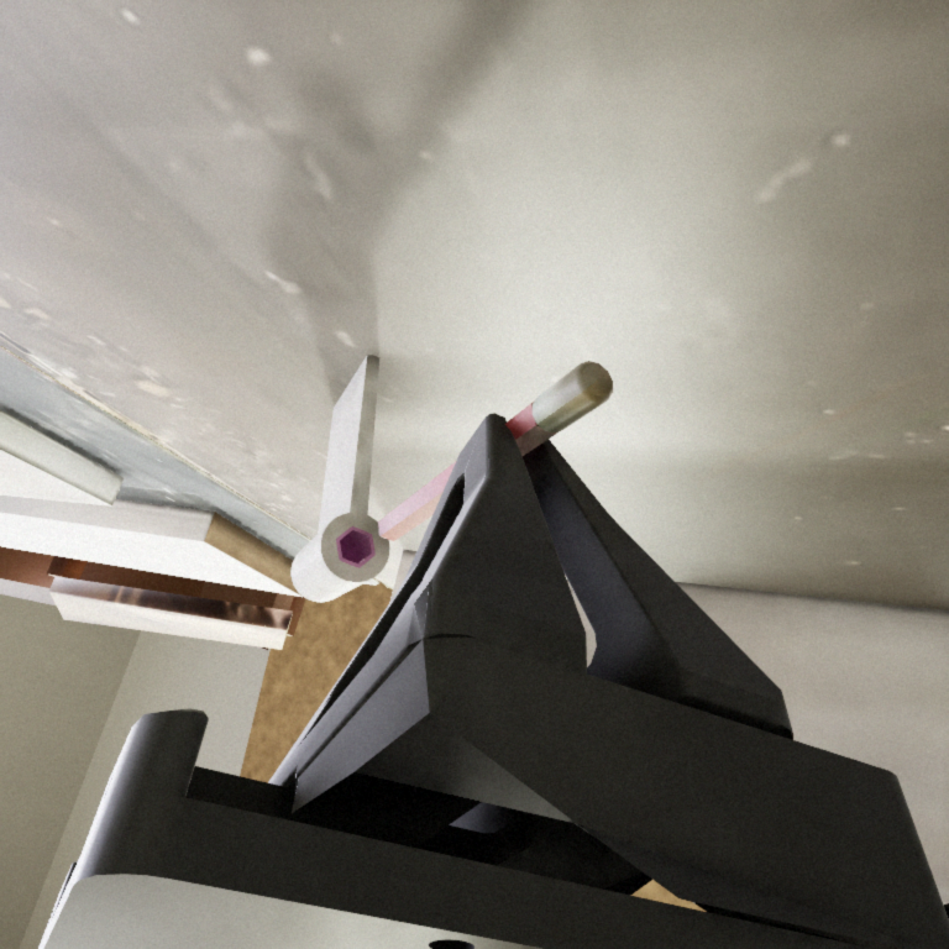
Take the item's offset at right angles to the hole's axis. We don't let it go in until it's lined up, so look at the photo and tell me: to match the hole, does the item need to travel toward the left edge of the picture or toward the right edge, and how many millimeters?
Toward the left edge, 7.2 mm
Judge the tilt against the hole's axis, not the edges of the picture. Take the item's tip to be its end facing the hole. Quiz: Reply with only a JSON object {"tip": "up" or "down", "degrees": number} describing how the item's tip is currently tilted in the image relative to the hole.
{"tip": "down", "degrees": 2}
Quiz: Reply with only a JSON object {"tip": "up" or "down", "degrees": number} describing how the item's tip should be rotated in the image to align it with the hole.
{"tip": "up", "degrees": 2}
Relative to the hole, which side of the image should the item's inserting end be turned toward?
Right
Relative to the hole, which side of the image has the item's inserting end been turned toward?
Left
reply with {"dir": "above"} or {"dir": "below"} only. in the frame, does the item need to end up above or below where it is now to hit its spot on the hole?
{"dir": "below"}
